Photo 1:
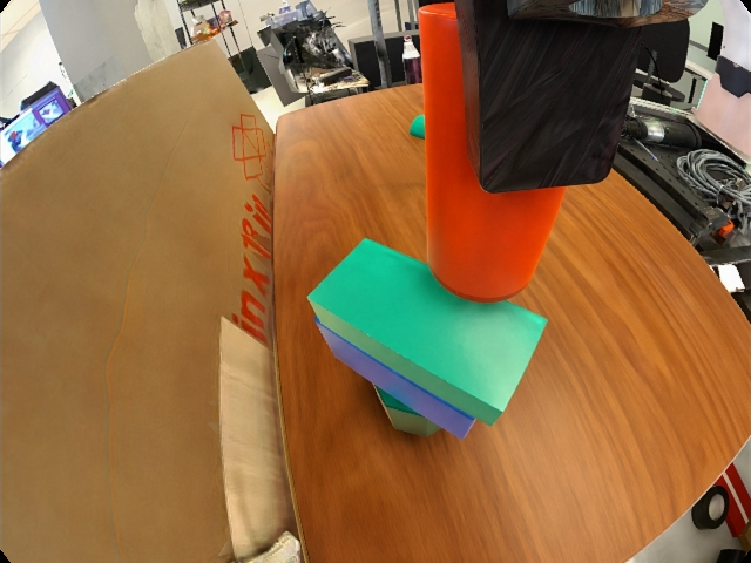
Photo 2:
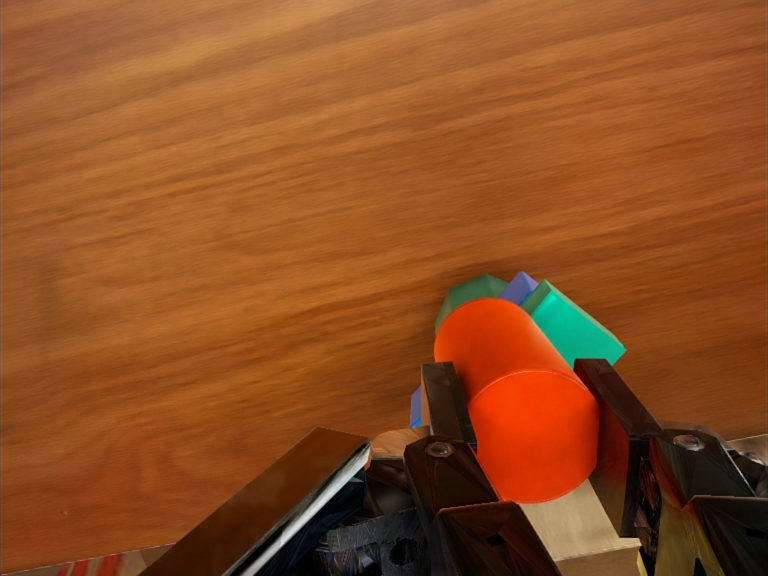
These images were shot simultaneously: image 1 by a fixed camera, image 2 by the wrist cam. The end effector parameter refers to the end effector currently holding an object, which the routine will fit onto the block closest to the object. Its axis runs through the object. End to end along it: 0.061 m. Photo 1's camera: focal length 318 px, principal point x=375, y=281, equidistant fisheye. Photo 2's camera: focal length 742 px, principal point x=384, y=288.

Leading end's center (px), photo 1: x=480, y=257
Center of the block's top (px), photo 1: x=423, y=309
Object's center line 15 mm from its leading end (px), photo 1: x=488, y=216
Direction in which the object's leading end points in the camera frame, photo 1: [0.12, 0.58, 0.80]
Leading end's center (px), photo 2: x=486, y=348
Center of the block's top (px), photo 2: x=519, y=398
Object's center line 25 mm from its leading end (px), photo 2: x=501, y=378
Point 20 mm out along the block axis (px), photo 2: x=529, y=426
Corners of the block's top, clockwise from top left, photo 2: x=551, y=289, x=627, y=349, x=490, y=498, x=417, y=444
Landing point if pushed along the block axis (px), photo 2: x=485, y=341
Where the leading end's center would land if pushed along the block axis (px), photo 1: x=478, y=271
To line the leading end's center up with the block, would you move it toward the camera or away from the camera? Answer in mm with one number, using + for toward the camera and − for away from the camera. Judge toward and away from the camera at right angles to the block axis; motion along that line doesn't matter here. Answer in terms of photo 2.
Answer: -19.5
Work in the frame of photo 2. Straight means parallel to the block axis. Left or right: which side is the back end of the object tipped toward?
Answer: Right
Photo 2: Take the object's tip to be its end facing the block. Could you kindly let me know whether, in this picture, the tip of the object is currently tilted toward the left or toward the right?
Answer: The tip is tilted toward the left.
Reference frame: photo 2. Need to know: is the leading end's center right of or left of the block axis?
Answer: Left
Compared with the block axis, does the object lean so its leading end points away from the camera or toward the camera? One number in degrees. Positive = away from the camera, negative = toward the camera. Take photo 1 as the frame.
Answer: 3
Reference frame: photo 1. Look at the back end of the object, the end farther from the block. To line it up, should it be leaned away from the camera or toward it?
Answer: Away
